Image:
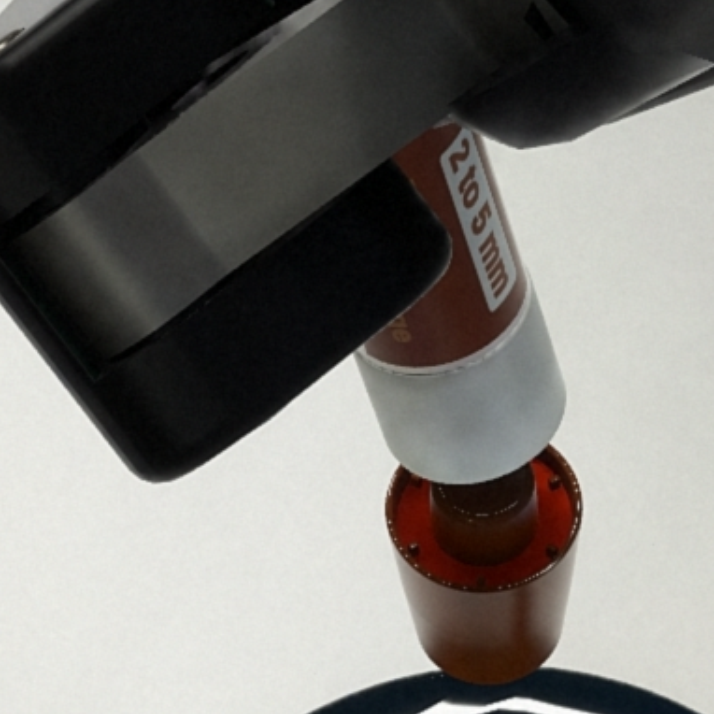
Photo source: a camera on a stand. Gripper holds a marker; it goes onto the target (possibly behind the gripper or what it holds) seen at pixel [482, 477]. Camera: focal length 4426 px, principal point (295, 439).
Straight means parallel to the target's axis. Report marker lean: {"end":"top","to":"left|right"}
{"end":"top","to":"left"}

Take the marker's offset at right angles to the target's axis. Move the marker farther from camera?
No

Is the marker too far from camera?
Yes

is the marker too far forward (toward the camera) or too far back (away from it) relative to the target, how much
too far back, 3.6 mm

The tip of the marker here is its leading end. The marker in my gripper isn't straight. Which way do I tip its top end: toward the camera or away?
Toward the camera.

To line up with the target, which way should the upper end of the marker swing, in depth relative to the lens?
Toward the lens

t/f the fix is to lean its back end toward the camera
true
